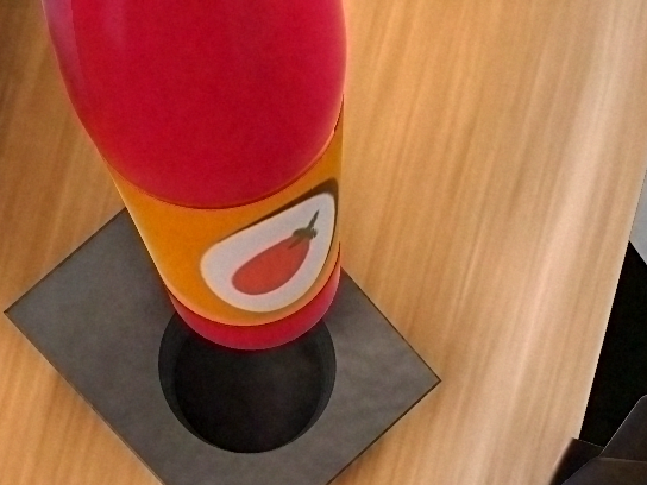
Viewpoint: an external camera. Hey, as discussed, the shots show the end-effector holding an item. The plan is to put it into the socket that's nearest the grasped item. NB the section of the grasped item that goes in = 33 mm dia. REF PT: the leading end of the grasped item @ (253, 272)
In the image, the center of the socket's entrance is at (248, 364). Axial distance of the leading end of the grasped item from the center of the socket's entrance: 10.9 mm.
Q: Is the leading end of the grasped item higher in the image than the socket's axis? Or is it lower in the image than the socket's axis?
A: Higher
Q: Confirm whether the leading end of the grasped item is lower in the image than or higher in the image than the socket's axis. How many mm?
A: Higher, 16.4 mm
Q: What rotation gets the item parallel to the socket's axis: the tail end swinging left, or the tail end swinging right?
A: Right
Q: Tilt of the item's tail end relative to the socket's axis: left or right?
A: Left
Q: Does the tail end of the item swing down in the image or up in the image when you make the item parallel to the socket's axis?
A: Down
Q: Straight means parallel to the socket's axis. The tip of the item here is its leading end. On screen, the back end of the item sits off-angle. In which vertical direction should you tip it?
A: Down
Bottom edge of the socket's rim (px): (248, 453)
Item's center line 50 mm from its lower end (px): (211, 76)
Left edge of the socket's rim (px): (158, 363)
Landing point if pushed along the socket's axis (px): (253, 285)
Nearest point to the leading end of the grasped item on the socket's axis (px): (248, 357)
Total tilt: 15 deg
